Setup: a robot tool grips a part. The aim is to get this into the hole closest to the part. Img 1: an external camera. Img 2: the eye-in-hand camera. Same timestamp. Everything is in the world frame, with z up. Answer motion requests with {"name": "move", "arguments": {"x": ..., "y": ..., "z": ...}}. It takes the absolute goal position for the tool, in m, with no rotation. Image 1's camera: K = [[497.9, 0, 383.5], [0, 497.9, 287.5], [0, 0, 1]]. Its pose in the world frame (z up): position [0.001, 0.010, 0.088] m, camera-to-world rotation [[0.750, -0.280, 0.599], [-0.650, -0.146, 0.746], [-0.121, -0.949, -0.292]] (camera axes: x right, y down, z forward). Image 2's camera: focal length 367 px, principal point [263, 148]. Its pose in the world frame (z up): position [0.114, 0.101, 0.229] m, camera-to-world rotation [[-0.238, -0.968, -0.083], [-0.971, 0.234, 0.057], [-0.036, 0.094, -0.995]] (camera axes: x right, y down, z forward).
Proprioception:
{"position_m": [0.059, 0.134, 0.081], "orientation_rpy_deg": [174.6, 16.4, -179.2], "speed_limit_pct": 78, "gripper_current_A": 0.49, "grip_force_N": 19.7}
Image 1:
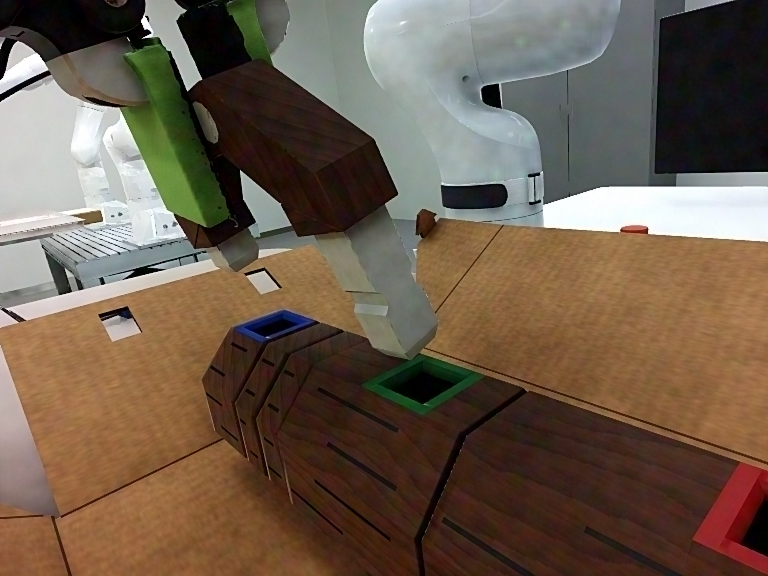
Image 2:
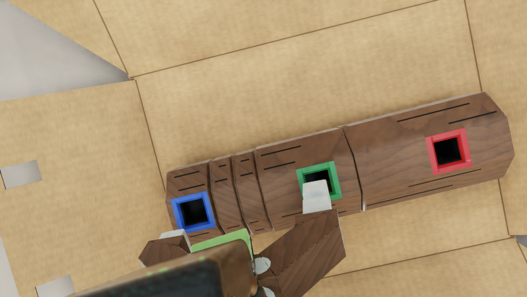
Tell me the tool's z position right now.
0.081
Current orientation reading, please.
[174.6, 16.4, -179.2]
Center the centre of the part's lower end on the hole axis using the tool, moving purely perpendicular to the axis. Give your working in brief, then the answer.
Now at [0.059, 0.134, 0.081]
Move by [0.000, -0.002, 0.000]
x: 0.059 + 0.000 = 0.059
y: 0.134 - 0.002 = 0.132
z: 0.081 + 0.000 = 0.081
So: {"name": "move", "arguments": {"x": 0.059, "y": 0.132, "z": 0.081}}
